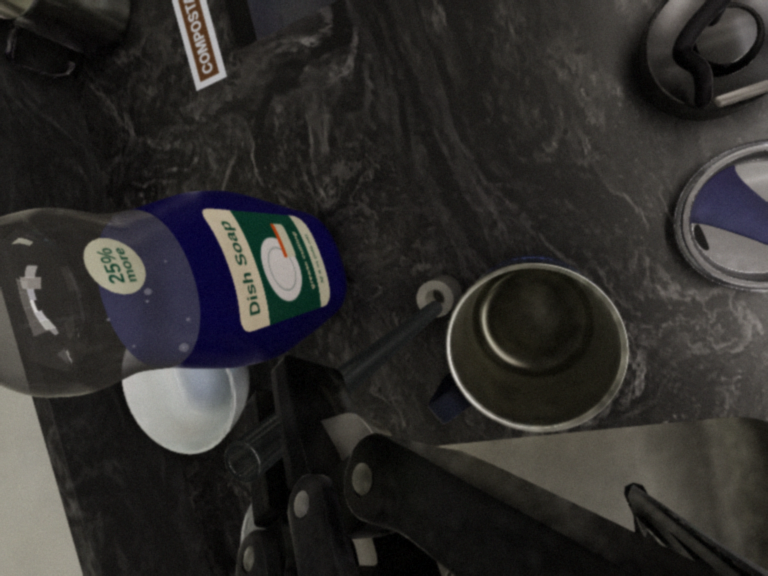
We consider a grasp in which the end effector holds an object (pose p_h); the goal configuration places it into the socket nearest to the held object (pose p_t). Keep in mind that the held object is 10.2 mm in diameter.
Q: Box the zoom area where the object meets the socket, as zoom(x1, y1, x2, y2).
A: zoom(410, 260, 510, 360)
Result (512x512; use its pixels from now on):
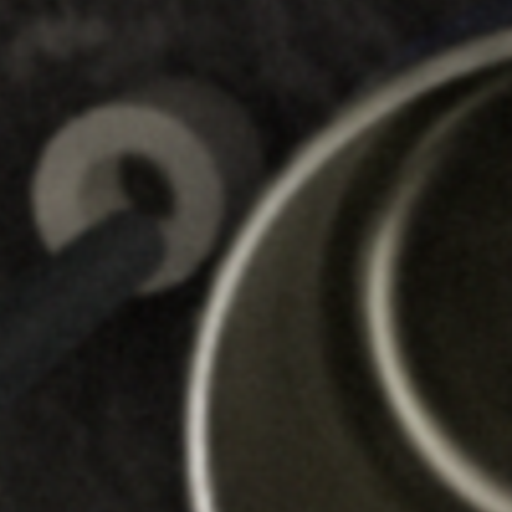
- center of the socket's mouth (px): (126, 199)

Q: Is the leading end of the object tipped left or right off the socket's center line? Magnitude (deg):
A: 0.5 degrees right

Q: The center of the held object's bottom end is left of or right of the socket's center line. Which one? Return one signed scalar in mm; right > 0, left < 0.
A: +0.9

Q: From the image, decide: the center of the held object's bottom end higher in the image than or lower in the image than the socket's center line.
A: lower

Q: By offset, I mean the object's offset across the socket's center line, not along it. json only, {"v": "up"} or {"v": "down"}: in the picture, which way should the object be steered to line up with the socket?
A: {"v": "up"}
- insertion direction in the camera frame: [0.31, -0.12, 0.94]
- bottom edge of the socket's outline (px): (125, 248)
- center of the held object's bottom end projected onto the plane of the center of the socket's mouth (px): (132, 243)
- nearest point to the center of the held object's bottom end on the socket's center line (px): (123, 201)
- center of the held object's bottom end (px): (129, 245)

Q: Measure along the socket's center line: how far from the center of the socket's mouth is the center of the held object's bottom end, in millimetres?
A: Can't tell exactly when looking along the axis: probably 0 to 16 mm. A side view would help.
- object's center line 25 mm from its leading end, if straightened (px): (88, 278)
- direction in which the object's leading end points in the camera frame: [0.32, -0.13, 0.94]
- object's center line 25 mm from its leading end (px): (86, 280)
